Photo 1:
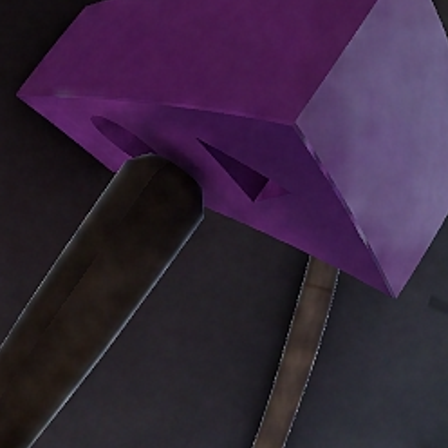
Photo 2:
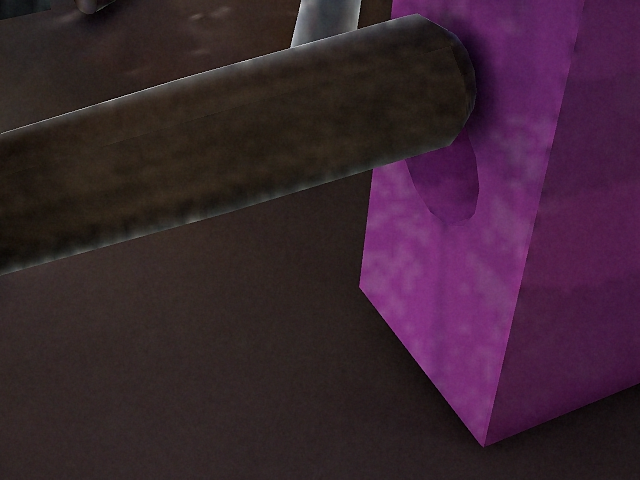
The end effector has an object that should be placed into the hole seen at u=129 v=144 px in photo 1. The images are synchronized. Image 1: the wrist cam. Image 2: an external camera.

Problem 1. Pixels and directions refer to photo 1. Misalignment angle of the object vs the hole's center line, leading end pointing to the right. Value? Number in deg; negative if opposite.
-1

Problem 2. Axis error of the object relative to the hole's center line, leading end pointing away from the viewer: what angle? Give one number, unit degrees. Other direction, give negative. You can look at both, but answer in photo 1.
0

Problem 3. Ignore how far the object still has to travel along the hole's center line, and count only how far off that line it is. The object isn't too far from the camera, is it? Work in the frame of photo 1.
No, it isn't.
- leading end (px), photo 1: [175, 173]
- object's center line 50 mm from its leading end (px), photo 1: [80, 306]
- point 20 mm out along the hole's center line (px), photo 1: [95, 189]
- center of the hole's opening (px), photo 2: [438, 158]
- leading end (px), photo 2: [449, 74]
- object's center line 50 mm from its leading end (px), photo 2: [239, 135]
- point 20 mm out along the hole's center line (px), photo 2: [362, 181]
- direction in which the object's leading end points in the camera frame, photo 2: [0.87, -0.29, 0.40]
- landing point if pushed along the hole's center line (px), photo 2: [464, 70]
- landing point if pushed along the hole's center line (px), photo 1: [182, 164]

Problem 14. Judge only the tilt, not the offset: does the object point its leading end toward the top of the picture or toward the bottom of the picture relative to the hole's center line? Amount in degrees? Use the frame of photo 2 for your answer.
0°
